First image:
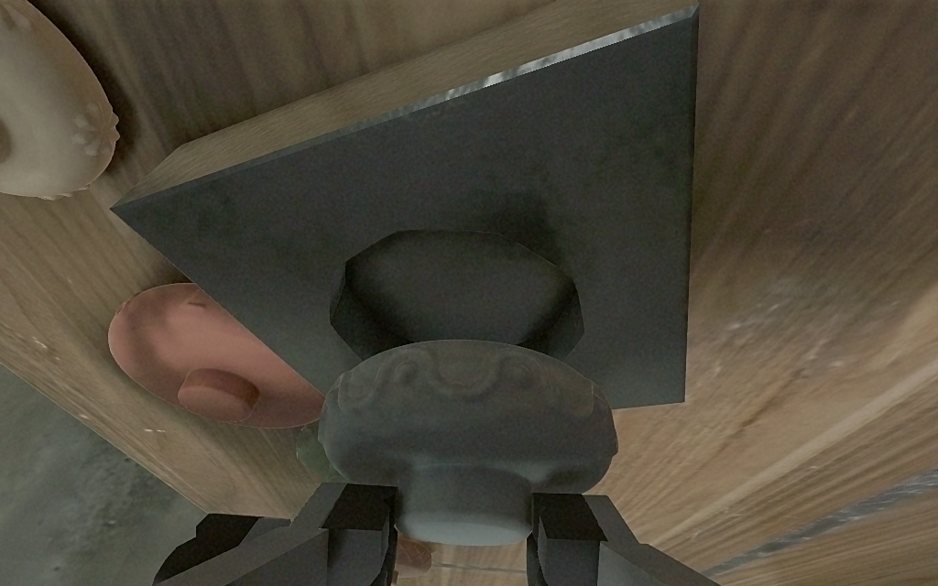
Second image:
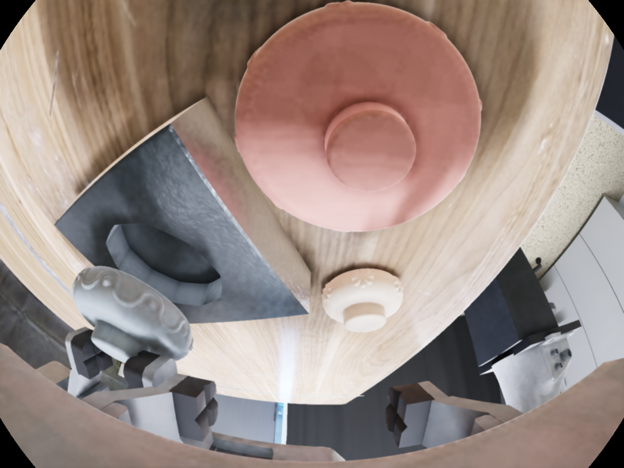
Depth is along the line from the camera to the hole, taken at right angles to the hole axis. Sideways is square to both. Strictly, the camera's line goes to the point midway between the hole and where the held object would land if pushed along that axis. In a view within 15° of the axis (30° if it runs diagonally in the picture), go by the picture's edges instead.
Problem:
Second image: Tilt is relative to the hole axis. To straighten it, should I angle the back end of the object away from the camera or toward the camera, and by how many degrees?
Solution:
Away from the camera, 2 degrees
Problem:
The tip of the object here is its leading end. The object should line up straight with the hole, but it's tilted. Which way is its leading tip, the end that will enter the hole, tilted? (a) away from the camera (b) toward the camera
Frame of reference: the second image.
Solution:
a
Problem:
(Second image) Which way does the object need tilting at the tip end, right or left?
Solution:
Left
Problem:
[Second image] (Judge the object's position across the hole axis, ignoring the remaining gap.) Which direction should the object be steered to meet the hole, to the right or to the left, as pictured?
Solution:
It should be steered to the right.
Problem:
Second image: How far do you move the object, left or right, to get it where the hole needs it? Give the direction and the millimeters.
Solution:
4.3 mm right
